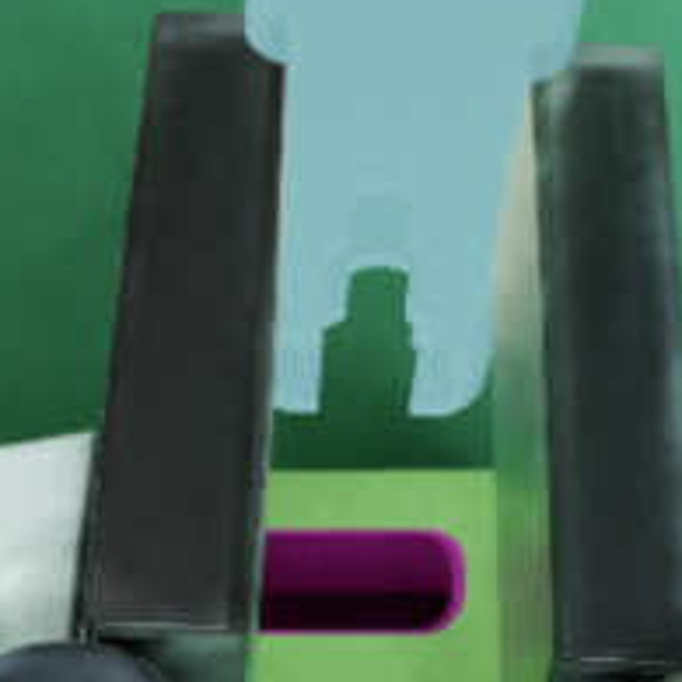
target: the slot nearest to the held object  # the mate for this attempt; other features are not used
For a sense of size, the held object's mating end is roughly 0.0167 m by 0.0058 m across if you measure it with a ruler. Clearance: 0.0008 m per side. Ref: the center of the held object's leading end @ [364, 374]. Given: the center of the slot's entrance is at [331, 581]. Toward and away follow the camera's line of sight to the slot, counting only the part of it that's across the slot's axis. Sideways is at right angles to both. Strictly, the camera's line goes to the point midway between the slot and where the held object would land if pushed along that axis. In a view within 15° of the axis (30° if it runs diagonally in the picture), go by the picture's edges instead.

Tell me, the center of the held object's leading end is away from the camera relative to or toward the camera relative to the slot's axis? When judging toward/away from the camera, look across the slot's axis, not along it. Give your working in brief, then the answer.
Leading end at [364, 374], slot at [331, 581]
Gap along the axis ≈ 19.5 mm
Pushed straight in, it lands at [400, 468]
Its miss has a component of 74.4 px away from the camera
Scale that way ≈ 12.75 px/mm
Offset = 74.4 / 12.75 = 5.8 mm
Answer: Away
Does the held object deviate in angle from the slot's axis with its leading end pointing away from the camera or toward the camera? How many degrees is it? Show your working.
Leading end at [364, 374]
50 mm back along its center line: [407, 53]
If it were straight, that would be at [235, 29]
The difference has a component of 82.1 px toward the camera
At about 16.48 px/mm, that's 82.1 / 16.48 = 5.0 mm
Its rear end leans asin(5.0 / 50) = 6° that way, so its leading end points away from the camera
Answer: Away, 6°
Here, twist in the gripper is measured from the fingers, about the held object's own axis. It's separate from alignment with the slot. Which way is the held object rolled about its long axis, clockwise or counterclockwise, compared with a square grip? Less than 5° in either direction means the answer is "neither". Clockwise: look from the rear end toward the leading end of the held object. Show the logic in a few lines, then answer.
Across its leading end, its midline runs from [248, 370] to [480, 377]
Square in the fingers, that would run from [248, 368] to [480, 379]
So it's rolled about 1° counterclockwise
Answer: neither
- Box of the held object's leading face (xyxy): [247, 332, 480, 416]
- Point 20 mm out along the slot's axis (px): [287, 493]
